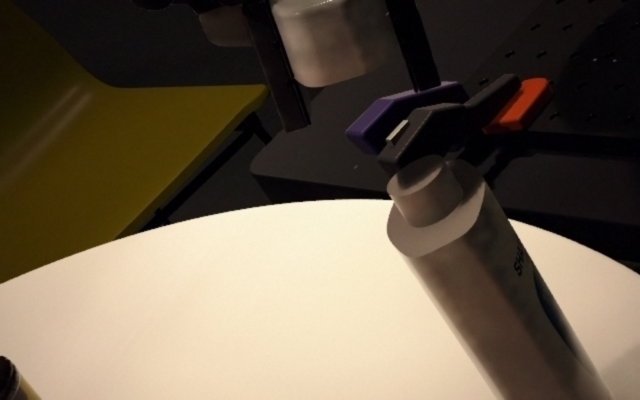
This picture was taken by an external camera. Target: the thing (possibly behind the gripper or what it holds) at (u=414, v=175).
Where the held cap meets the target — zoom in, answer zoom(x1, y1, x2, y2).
zoom(240, 0, 520, 280)
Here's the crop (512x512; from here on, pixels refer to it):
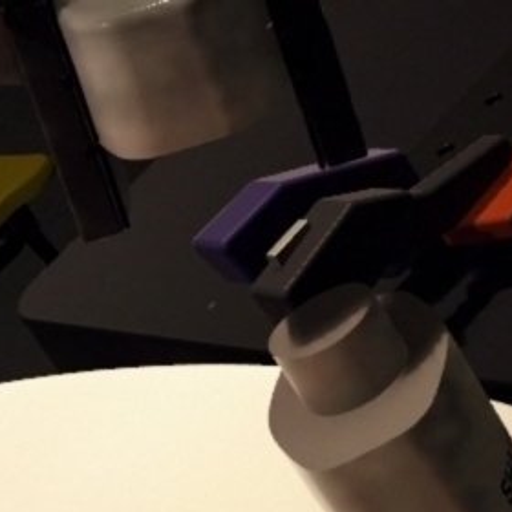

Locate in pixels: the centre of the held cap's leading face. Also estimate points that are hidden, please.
[191, 93]

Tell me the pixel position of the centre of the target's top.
[319, 320]

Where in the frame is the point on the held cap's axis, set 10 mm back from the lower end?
[171, 30]

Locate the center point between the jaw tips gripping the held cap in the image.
[222, 181]

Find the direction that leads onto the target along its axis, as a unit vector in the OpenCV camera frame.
[0.52, 0.75, 0.41]

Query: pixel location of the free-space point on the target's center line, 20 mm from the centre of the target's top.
[254, 218]

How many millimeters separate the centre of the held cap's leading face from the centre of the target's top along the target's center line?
41.9 mm

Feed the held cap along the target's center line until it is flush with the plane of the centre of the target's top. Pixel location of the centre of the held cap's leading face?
[332, 311]

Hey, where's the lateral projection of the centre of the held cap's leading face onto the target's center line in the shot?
[179, 102]

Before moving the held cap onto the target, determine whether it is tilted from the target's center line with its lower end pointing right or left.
left

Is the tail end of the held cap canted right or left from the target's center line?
right

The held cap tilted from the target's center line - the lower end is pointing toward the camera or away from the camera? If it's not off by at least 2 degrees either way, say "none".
none

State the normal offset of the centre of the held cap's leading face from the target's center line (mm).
2.3
